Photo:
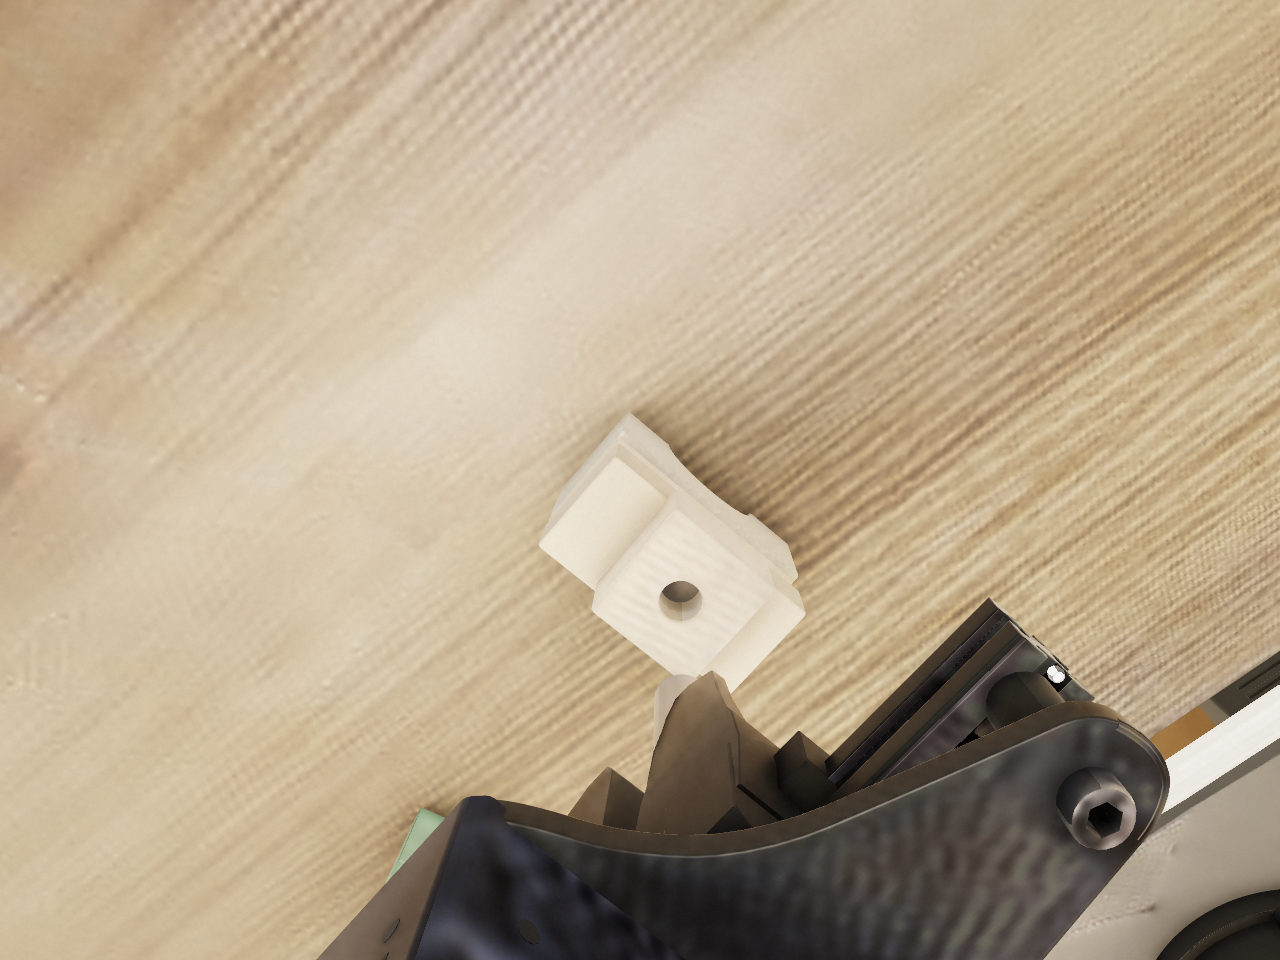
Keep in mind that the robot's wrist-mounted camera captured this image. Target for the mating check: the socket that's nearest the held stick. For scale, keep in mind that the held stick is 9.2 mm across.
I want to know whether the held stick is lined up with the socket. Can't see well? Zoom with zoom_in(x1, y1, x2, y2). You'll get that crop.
zoom_in(530, 520, 780, 770)
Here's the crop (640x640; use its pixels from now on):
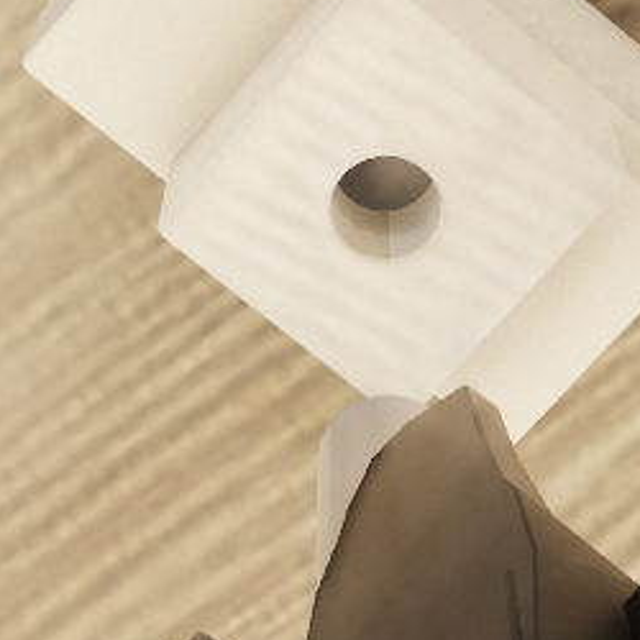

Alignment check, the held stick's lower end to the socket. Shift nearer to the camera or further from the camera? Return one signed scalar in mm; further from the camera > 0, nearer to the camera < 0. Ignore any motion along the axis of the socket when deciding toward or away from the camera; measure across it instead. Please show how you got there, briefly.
Leading end at [388, 457], socket at [386, 211]
Gap along the axis ≈ 57.9 mm
Pushed straight in, it lands at [382, 160]
Its miss has a component of 50.9 px nearer to the camera
Scale that way ≈ 10.96 px/mm
Offset = 50.9 / 10.96 = 4.6 mm
Answer: 4.6

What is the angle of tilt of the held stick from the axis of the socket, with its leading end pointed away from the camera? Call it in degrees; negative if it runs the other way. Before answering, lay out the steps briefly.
Leading end at [388, 457]
10 mm back along its center line: [391, 529]
If it were straight, that would be at [390, 529]
The difference has a component of 0.0 px nearer to the camera
At about 14.82 px/mm, that's 0.0 / 14.82 = 0.0 mm
Its tail end leans asin(0.0 / 10) = 0° that way
Answer: 0

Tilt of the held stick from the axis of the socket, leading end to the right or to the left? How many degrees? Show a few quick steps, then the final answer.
Leading end at [388, 457]
10 mm back along its center line: [391, 529]
If it were straight, that would be at [390, 529]
The difference has a component of 1.8 px to the right
At about 16.23 px/mm, that's 1.8 / 16.23 = 0.1 mm
Its tail end leans asin(0.1 / 10) = 1° that way, so its leading end points to the left
Answer: 1 degree left
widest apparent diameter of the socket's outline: 112 px
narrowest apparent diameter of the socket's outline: 104 px
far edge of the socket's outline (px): [387, 263]
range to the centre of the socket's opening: 23.6 cm
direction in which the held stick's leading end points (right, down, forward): [0.02, -0.24, 0.97]
